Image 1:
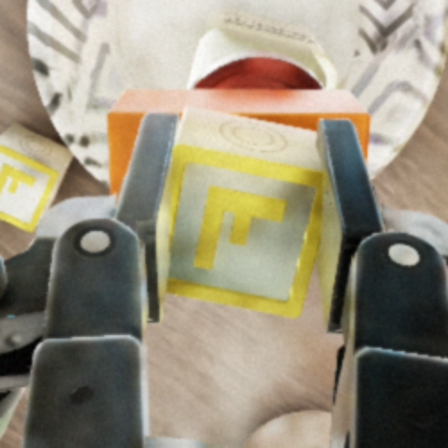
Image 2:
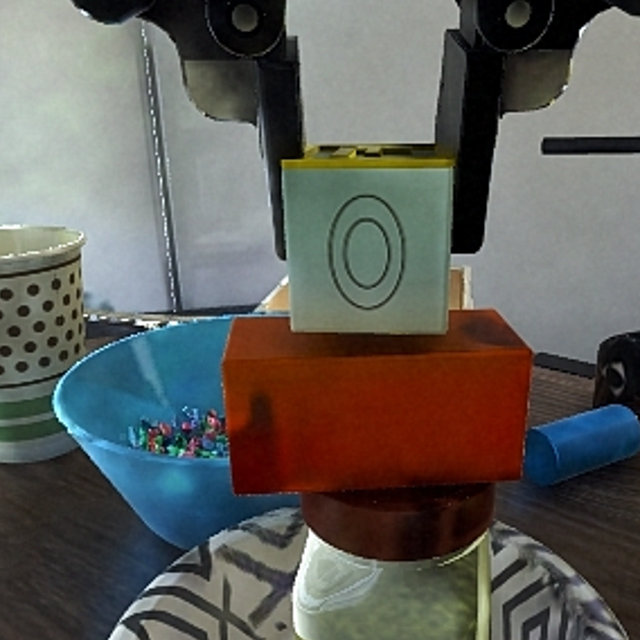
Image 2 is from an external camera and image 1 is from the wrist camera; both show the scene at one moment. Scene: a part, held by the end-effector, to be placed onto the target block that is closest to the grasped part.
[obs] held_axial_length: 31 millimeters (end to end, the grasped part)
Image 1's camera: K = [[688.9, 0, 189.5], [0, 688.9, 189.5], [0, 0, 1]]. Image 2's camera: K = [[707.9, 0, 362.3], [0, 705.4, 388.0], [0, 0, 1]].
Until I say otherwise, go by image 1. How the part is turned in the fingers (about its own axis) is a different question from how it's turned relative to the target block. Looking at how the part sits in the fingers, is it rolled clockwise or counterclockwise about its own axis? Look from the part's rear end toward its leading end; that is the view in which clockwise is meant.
Clockwise
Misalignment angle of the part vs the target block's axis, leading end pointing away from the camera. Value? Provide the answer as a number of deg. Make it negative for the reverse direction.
0
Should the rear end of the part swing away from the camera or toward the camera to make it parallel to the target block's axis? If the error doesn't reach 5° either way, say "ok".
ok
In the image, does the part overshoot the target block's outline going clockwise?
Yes.
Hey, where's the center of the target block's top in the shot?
[236, 174]
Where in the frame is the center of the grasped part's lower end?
[238, 179]
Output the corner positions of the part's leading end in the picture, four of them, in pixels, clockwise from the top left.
[185, 104], [318, 130], [287, 250], [162, 225]
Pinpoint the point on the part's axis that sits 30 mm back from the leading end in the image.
[238, 232]
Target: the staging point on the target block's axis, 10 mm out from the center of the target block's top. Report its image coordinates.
[237, 188]
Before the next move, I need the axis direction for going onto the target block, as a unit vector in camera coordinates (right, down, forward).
[0.05, -0.33, 0.94]
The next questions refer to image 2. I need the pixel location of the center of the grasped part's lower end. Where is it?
[373, 310]
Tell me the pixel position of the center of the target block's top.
[372, 331]
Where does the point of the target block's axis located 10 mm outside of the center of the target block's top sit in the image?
[372, 284]
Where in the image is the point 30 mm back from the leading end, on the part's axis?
[372, 156]
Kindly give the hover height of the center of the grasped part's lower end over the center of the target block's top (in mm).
4 mm
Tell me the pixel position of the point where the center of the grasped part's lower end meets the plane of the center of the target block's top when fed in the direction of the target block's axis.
[373, 331]
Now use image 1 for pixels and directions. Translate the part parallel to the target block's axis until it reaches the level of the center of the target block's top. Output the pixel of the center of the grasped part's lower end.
[237, 173]
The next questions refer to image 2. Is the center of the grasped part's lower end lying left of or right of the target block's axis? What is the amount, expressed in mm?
0 mm
